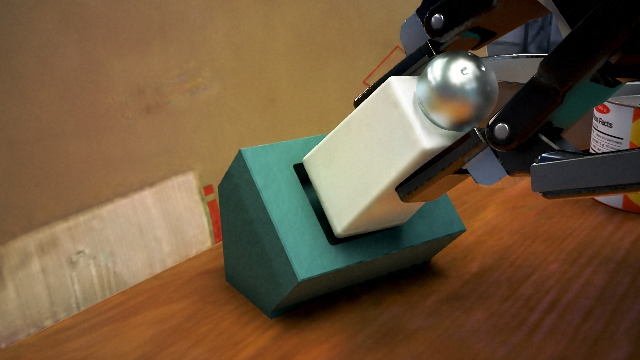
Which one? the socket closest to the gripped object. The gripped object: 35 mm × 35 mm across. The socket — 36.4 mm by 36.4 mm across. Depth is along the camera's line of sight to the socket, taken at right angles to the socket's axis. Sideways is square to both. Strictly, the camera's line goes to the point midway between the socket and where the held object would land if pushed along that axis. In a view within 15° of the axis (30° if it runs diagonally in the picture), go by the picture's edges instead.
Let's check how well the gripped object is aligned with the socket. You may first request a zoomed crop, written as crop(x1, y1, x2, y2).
crop(200, 50, 510, 360)
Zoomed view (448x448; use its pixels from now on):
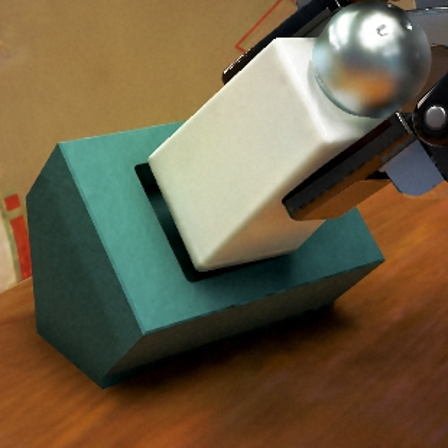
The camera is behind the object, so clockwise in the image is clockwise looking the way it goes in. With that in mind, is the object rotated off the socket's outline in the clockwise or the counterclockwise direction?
It's rotated off in the clockwise direction.
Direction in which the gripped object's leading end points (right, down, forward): [-0.47, 0.51, 0.72]
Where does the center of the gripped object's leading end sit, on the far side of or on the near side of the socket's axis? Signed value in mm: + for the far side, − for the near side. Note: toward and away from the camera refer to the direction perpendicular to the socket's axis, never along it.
-0.1
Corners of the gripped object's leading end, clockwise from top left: (144, 158), (242, 147), (294, 253), (195, 274)
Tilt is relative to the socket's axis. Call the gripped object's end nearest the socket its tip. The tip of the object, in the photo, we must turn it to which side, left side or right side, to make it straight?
right
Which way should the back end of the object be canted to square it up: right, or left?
It should be canted left.
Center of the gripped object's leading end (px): (220, 207)
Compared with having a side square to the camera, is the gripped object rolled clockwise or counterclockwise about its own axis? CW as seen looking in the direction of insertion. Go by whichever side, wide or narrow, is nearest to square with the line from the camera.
Clockwise
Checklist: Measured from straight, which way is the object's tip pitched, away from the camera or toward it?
The tip is pitched 3.9° toward the camera.
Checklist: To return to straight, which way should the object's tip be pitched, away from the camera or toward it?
The tip should be pitched 3.9° away from the camera.
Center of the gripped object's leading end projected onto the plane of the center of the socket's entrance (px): (216, 211)
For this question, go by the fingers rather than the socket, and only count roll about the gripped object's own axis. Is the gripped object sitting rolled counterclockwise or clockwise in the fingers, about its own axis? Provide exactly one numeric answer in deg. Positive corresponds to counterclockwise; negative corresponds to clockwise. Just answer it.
-1.2
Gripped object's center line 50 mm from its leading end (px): (327, 102)
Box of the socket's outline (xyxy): [132, 144, 294, 284]
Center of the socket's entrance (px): (214, 210)
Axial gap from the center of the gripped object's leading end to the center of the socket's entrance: 2.7 mm
